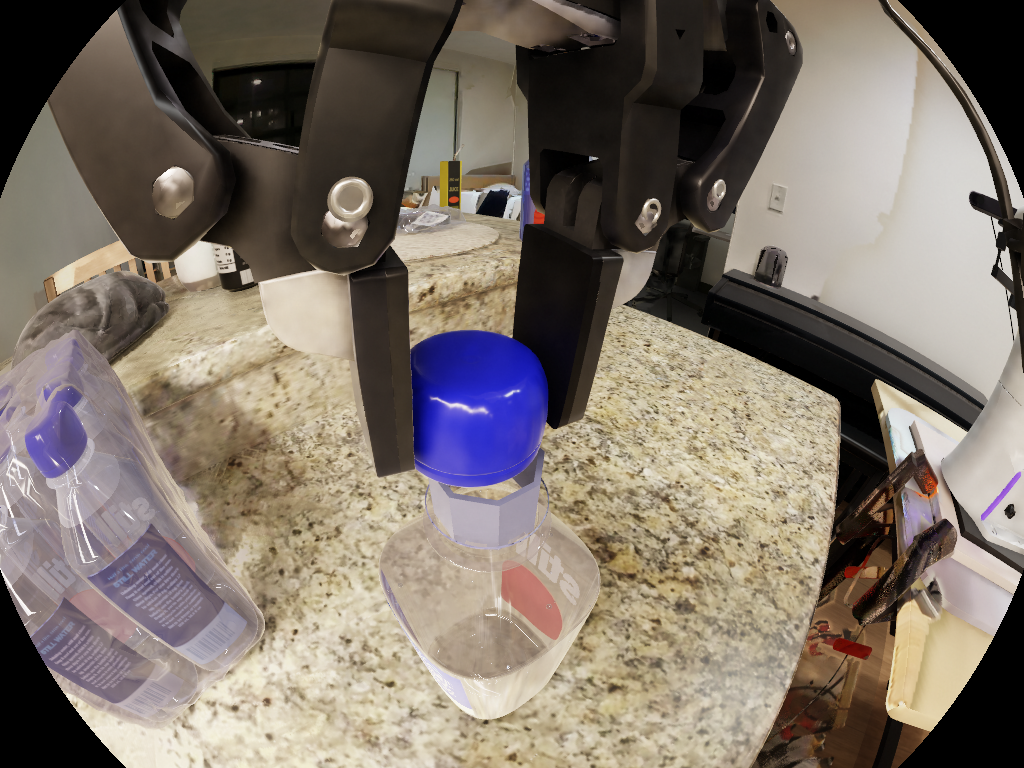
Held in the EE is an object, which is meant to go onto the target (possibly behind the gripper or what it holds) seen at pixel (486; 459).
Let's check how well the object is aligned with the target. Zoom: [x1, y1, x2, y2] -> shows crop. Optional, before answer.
[290, 280, 540, 530]
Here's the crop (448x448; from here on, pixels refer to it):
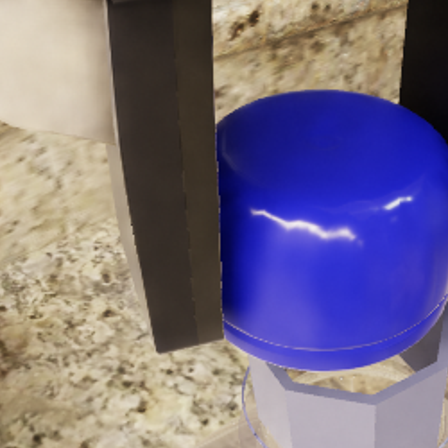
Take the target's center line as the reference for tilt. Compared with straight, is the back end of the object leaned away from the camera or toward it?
Toward the camera
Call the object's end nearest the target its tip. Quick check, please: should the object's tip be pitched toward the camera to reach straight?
Yes
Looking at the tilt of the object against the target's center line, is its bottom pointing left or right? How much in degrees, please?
2° left
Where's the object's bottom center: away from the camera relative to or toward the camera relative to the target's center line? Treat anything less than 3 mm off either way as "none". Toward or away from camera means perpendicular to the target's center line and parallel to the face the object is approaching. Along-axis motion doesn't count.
away
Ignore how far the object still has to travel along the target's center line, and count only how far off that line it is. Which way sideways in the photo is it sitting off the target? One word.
left
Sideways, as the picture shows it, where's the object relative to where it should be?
Too far left
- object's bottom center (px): [322, 281]
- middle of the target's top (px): [352, 321]
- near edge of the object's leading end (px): [322, 379]
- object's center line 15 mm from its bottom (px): [323, 181]
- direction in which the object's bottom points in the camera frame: [-0.07, 0.82, 0.56]
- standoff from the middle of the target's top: 0.3 cm
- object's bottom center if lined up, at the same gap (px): [352, 301]
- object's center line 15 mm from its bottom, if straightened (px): [319, 179]
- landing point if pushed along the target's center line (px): [323, 301]
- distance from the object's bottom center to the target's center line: 0.5 cm
